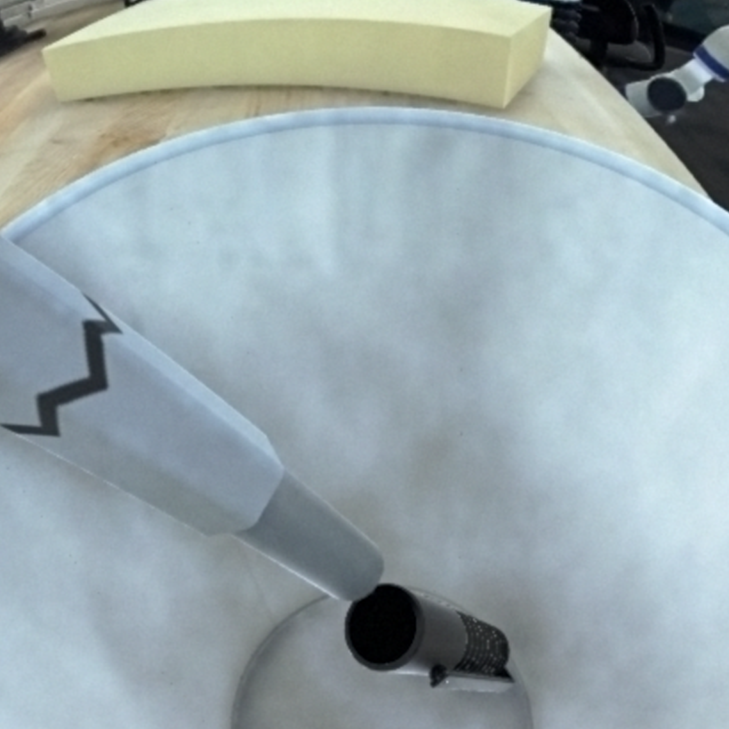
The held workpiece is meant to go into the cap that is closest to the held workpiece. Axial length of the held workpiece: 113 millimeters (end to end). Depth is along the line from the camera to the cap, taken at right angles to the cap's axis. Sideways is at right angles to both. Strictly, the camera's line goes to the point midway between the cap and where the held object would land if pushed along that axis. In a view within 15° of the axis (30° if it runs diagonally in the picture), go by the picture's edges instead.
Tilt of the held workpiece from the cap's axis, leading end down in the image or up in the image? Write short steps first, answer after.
Leading end at (352, 569)
50 mm back along its center line: (56, 368)
If it were straight, that would be at (17, 462)
The difference has a component of 101.5 px up in the image
At about 13.35 px/mm, that's 101.5 / 13.35 = 7.6 mm
Its back end leans asin(7.6 / 50) = 9° that way, so its leading end points down in the image
Final answer: Down

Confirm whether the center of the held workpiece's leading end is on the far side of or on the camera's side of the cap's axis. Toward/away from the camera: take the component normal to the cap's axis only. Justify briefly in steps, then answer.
Leading end at (352, 569), cap at (381, 626)
Gap along the axis ≈ 5.5 mm
Pushed straight in, it lands at (371, 576)
Its miss has a component of 24.4 px away from the camera
Scale that way ≈ 6.36 px/mm
Offset = 24.4 / 6.36 = 3.8 mm
Final answer: Far side

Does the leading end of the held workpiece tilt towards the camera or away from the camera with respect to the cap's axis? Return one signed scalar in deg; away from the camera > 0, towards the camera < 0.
0
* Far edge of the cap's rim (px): (350, 616)
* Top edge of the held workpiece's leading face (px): (364, 538)
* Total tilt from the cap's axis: 9°
